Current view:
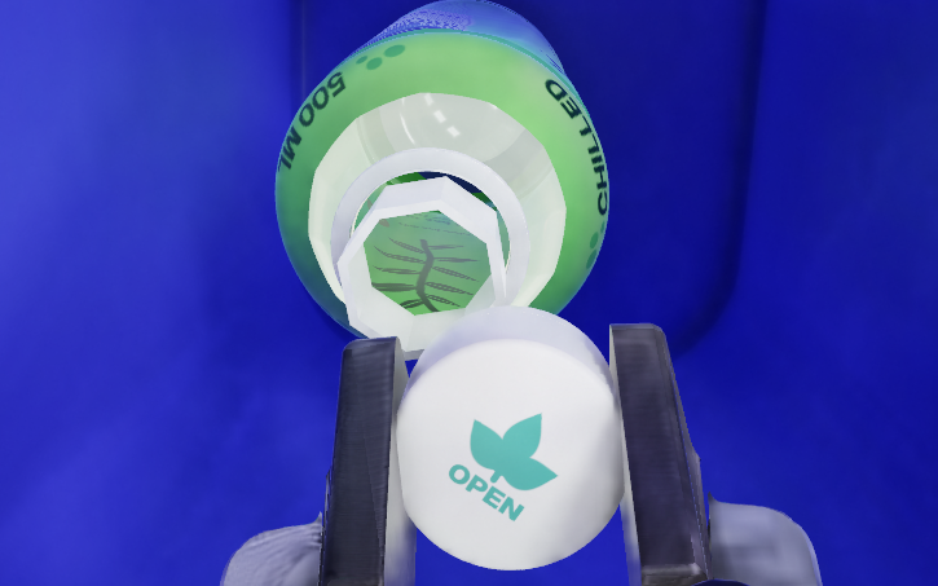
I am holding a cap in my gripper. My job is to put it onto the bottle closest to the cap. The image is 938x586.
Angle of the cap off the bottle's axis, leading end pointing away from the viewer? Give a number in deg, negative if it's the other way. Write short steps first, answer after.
Leading end at [511, 409]
20 mm back along its center line: [508, 455]
If it were straight, that would be at [513, 475]
The difference has a component of 18.9 px toward the viewer
At about 7.41 px/mm, that's 18.9 / 7.41 = 2.6 mm
Its tail end leans asin(2.6 / 20) = 7° that way, so its leading end points away from the viewer
=> 7

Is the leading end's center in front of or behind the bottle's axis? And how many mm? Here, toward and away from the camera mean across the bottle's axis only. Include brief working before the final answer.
Leading end at [511, 409], bottle at [421, 282]
Gap along the axis ≈ 8.7 mm
Pushed straight on, it lands at [510, 386]
Its miss has a component of 96.0 px away from the viewer
Scale that way ≈ 6.43 px/mm
Offset = 96.0 / 6.43 = 14.9 mm
=> Behind, 14.9 mm

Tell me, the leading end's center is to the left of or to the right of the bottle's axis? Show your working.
Leading end at [511, 409], bottle at [421, 282]
Gap along the axis ≈ 8.7 mm
Pushed straight on, it lands at [510, 386]
Its miss has a component of 97.9 px to the right
Scale that way ≈ 6.83 px/mm
Offset = 97.9 / 6.83 = 14.3 mm
=> Right

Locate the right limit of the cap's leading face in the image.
[618, 420]

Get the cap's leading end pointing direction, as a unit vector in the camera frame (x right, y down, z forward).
[0.08, -0.18, 0.98]

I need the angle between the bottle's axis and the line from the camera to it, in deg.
17°

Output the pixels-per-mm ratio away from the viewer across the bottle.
6.6
